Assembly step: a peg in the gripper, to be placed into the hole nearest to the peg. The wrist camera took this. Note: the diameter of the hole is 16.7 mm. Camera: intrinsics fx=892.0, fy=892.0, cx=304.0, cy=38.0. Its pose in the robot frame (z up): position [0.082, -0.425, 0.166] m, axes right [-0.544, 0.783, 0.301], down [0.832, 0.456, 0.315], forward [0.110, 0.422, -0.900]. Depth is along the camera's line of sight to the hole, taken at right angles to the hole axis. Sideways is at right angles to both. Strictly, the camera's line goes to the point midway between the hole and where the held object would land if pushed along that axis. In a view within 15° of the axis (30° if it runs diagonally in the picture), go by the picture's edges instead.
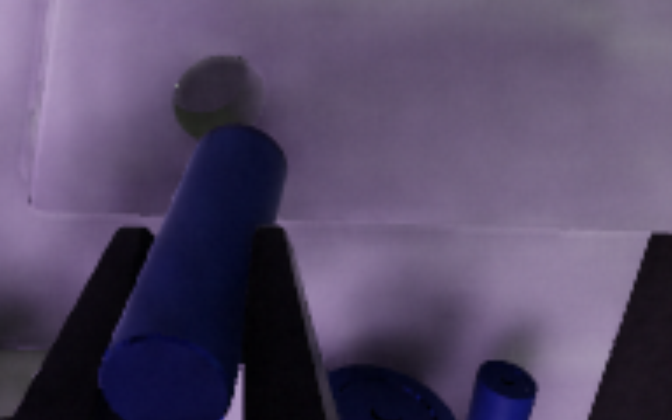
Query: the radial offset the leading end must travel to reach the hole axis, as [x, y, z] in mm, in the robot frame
[-4.4, -2.7, 0.0]
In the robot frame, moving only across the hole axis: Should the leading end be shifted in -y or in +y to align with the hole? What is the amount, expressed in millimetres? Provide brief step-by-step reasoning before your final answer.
Move right ≈ 2.4 mm, along [-0.86, 0.51, 0.00]
Move away from the camera ≈ -4.6 mm, along [0.51, 0.86, 0.00]
y: 2.4 × 0.51 + -4.6 × 0.86 = -2.7 mm
Final answer: -y, 2.7 mm
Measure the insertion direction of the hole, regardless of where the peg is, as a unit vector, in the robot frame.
[0.00, 0.00, -1.00]
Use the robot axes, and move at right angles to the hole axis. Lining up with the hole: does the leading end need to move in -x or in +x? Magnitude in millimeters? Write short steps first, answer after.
Move right ≈ 2.4 mm, along [-0.86, 0.51, 0.00]
Move away from the camera ≈ -4.6 mm, along [0.51, 0.86, 0.00]
x: 2.4 × -0.86 + -4.6 × 0.51 = -4.4 mm
Final answer: -x, 4.4 mm
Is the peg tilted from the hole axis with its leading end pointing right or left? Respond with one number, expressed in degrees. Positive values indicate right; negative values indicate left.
24
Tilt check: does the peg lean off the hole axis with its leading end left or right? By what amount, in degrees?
right, 24°
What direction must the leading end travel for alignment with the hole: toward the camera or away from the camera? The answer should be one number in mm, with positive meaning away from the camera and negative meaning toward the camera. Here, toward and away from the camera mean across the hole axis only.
-4.6
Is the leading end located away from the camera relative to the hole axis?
yes
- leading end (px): (240,164)
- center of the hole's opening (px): (220,99)
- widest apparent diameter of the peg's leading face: 96 px
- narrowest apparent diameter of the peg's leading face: 80 px
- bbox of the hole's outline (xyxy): [173, 55, 265, 141]
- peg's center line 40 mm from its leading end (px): (182,335)
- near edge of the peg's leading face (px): (220,124)
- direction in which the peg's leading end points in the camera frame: [0.12, -0.41, 0.91]
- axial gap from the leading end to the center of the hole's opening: 16.1 mm
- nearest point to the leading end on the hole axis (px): (241,136)
